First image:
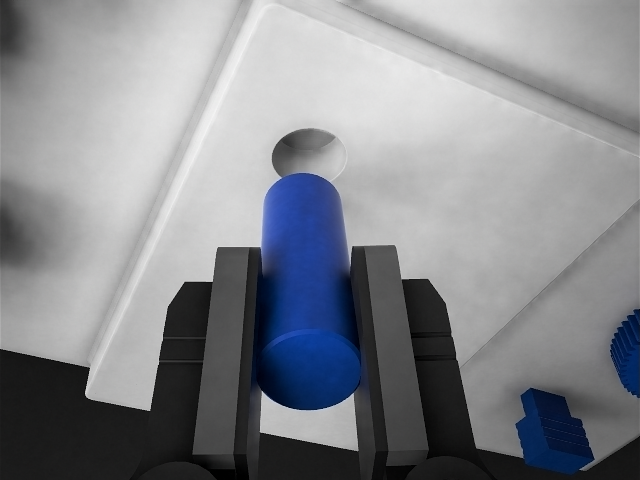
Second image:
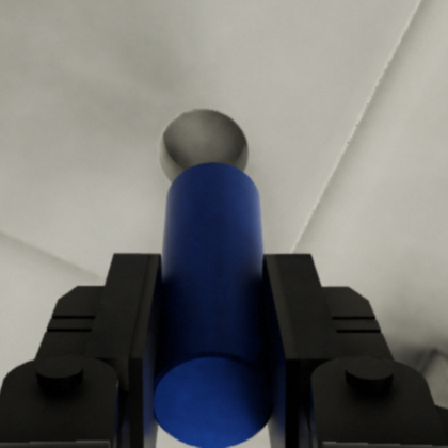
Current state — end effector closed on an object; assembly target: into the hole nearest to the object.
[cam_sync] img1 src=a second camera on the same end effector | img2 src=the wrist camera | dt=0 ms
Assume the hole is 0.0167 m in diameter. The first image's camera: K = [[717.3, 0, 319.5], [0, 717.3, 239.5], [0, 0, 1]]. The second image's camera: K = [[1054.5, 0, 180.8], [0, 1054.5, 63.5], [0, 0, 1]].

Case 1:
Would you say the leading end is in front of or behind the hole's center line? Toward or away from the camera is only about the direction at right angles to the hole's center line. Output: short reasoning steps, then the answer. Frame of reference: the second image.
The second image: leading end at (213, 202), hole at (203, 152)
The first image: leading end at (302, 206), hole at (309, 158)
Let g be the gap along the axis, d the offset away from the second image's camera, and s the offset to the right in the second image
s ≈ 2.4 mm
In the second image it looks 8.3 mm out along the axis: 0.27 g + 0.96 d - 0.02 s = 8.3
In the first image it looks 9.7 mm out along the axis: 0.64 g - 0.76 d - 0.09 s = 9.7
Solving: g = 19.4 mm, d = 3.3 mm
Final answer: Behind
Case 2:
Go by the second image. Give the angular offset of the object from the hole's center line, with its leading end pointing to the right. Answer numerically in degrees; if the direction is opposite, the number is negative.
-1
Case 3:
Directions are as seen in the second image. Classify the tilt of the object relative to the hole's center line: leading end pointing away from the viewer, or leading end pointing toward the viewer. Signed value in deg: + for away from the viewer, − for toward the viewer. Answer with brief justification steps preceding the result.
If it were straight, the object would be seen about 18° from end-on
It's seen about 32° from end-on
Its rear end leans 32 - 18 = 14° away from the viewer, so its leading end points toward the viewer
Final answer: -14
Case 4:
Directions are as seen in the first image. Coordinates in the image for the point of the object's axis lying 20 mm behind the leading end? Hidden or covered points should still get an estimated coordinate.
(304, 261)
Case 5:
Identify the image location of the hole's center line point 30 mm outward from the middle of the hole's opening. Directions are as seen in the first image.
(315, 256)
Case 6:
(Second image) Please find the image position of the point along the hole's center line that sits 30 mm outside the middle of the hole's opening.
(198, 202)
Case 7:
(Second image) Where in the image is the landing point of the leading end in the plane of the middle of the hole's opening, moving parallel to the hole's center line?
(214, 169)
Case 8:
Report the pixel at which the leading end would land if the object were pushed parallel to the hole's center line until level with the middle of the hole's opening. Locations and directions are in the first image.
(299, 147)
